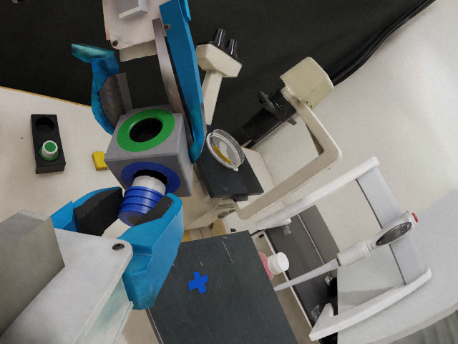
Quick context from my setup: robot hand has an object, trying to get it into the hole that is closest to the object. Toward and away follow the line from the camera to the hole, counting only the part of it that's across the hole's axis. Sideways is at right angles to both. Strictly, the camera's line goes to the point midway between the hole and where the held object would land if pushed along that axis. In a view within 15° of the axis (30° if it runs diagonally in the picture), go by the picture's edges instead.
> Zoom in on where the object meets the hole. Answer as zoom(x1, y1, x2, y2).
zoom(100, 160, 200, 260)
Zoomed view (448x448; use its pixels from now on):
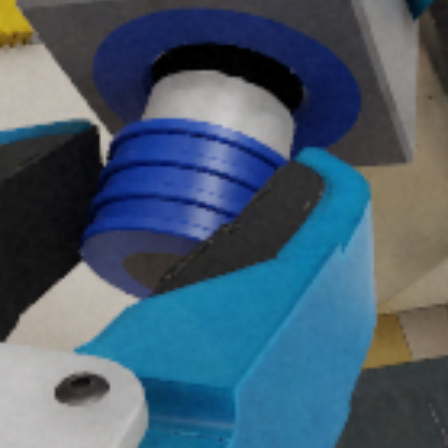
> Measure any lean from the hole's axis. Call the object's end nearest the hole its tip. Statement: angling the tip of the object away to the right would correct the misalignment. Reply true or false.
false
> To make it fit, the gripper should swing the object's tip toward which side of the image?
Left
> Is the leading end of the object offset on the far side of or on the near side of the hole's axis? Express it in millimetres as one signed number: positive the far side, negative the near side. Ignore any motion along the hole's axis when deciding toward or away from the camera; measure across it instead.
3.9
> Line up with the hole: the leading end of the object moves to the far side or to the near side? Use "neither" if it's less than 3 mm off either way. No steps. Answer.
Near side
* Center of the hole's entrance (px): (225, 93)
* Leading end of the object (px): (222, 111)
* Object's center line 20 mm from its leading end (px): (201, 193)
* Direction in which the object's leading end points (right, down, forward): [0.02, -0.80, 0.60]
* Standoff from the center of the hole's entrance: 2.1 mm
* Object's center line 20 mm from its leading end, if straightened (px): (210, 194)
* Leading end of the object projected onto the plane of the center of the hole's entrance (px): (223, 103)
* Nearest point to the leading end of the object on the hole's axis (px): (223, 102)
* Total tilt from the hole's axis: 5°
